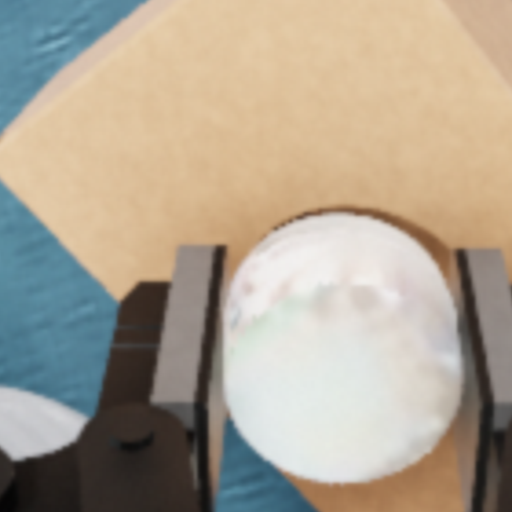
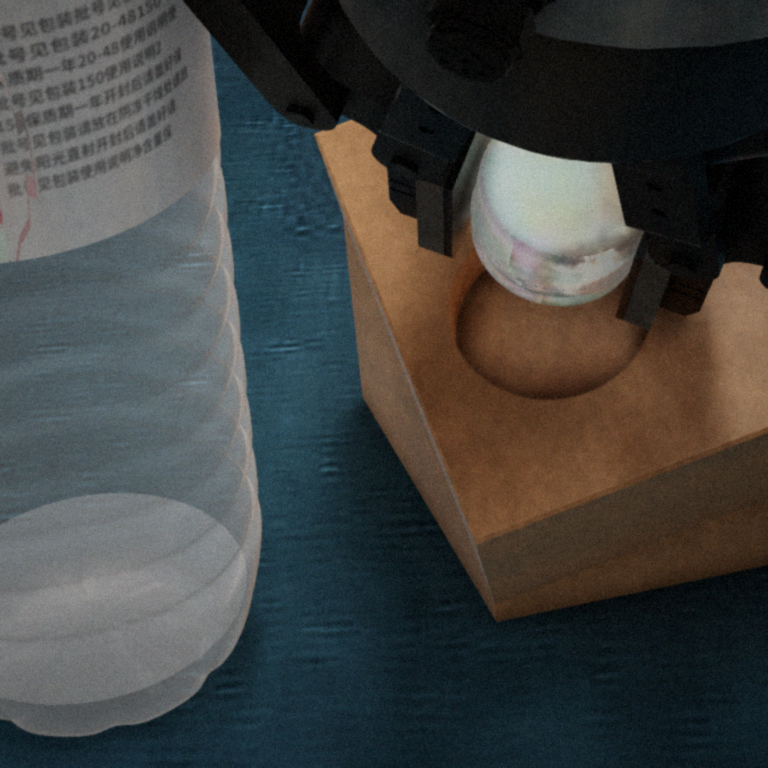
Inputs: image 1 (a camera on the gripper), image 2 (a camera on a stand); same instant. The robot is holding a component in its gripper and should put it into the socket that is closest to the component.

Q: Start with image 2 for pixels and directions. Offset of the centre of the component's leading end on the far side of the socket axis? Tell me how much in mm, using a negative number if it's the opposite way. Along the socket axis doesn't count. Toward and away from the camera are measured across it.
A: 8.2
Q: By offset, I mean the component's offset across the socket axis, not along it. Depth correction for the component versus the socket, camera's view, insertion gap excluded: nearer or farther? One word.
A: nearer
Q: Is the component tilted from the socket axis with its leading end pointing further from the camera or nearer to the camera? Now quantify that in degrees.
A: further, 3°
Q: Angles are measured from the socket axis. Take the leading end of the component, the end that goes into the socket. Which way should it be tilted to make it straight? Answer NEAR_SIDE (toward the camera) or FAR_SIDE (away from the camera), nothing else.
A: NEAR_SIDE
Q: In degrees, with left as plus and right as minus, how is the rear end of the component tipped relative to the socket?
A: -11°
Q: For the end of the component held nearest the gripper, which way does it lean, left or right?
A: right
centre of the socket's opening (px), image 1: (357, 319)
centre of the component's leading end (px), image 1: (339, 314)
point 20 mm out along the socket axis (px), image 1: (337, 392)
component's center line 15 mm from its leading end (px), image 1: (342, 369)
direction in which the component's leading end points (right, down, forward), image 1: [-0.08, -0.43, 0.90]
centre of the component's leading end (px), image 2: (555, 228)
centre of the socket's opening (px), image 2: (549, 304)
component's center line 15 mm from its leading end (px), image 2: (565, 189)
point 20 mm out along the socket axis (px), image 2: (540, 255)
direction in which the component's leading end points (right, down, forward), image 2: [-0.04, 0.39, 0.92]
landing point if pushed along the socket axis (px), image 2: (561, 262)
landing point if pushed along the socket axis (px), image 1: (353, 267)
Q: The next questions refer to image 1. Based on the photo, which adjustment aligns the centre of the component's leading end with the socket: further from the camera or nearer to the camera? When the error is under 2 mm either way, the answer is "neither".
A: further
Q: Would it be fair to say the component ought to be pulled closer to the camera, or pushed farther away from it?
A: pushed
